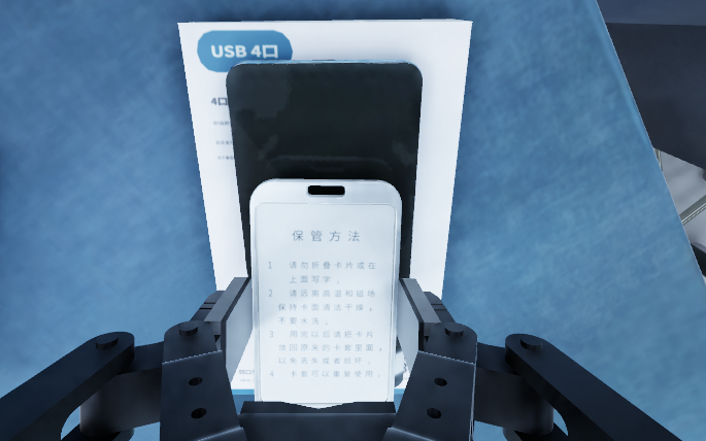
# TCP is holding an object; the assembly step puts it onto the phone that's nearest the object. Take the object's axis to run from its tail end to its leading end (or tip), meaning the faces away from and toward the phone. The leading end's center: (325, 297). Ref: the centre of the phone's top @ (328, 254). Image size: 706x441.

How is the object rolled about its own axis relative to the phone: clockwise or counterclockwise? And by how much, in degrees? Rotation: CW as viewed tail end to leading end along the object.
1° clockwise
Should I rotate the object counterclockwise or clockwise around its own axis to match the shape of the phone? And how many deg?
1° counterclockwise
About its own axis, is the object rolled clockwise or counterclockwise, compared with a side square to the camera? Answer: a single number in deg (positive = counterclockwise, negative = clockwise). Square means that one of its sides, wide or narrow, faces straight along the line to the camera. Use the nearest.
2
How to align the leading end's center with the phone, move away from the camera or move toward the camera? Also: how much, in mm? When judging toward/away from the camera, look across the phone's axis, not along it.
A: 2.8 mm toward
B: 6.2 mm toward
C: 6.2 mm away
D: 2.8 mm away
B
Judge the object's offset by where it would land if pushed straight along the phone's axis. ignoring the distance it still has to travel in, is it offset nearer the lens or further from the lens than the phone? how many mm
further from the lens, 6.2 mm
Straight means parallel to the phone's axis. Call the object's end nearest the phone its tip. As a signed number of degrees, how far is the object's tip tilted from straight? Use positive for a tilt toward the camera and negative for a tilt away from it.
-11°
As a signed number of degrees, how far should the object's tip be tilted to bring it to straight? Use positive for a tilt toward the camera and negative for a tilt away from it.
+11°
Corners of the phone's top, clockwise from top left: (221, 62), (425, 61), (403, 389), (259, 390)
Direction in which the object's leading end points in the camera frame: [-0.02, -0.16, 0.99]
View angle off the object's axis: 31°
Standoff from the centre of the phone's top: 19.1 mm
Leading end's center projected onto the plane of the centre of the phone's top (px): (327, 266)
